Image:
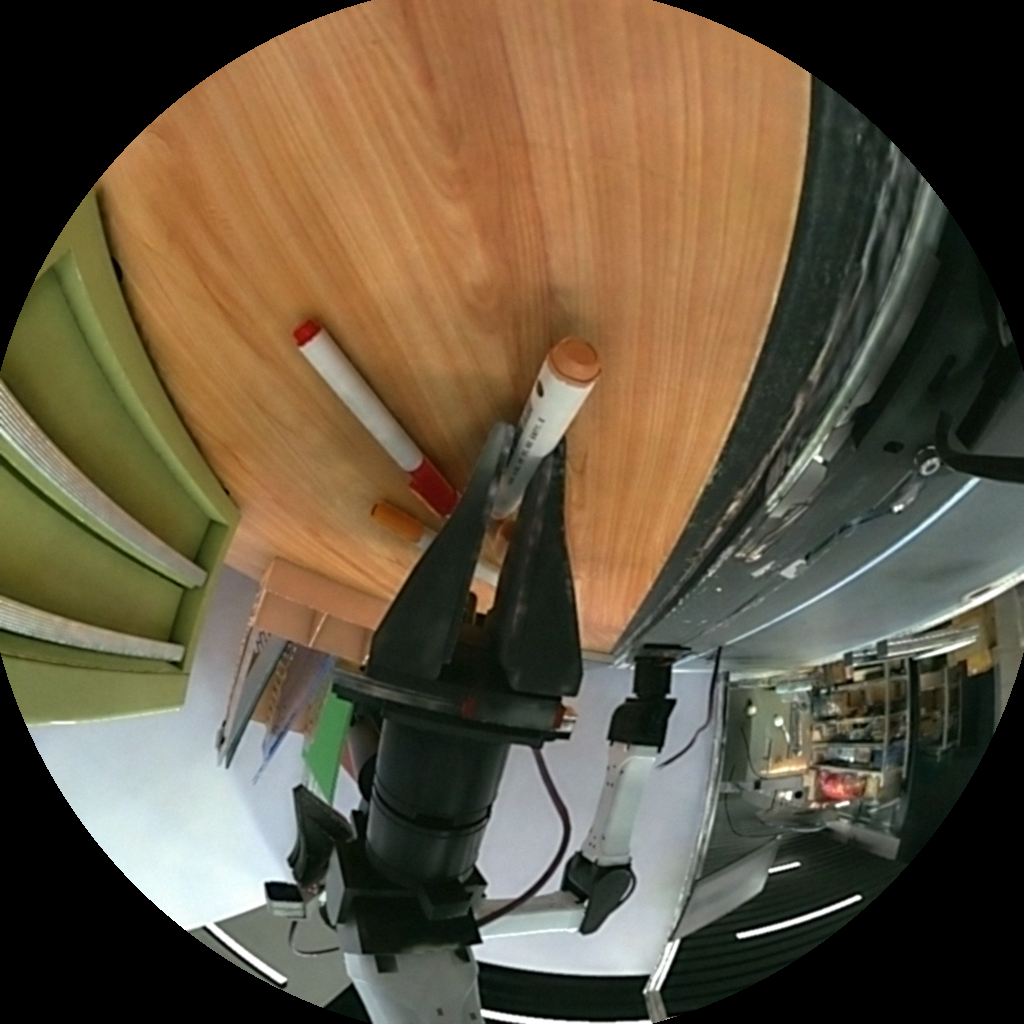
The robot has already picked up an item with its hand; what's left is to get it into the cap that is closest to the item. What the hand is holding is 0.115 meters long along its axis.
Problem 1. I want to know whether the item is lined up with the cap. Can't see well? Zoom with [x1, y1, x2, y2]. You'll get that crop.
[440, 470, 540, 570]
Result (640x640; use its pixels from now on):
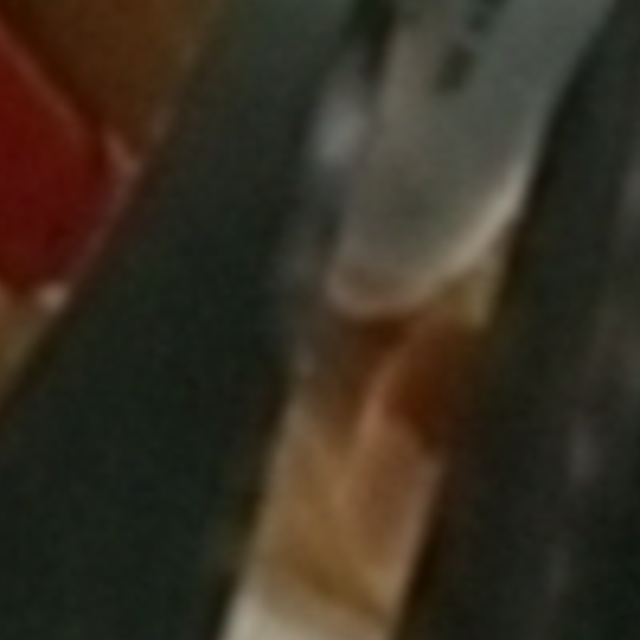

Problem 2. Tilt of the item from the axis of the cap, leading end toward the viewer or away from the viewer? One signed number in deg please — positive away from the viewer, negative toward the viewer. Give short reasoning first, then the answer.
If it were straight, the item would be seen about 26° from end-on
It's seen about 21° from end-on
Its rear end leans 26 - 21 = 5° toward the viewer, so its leading end points away from the viewer
Answer: 5

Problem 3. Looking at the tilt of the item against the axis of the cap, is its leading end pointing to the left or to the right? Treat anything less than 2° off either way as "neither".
Left
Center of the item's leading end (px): [348, 309]
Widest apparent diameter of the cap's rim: 135 px
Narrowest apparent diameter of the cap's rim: 121 px
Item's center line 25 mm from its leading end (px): [408, 192]
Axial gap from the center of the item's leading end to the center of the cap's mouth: 8.3 mm
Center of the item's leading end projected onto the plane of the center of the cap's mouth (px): [336, 354]
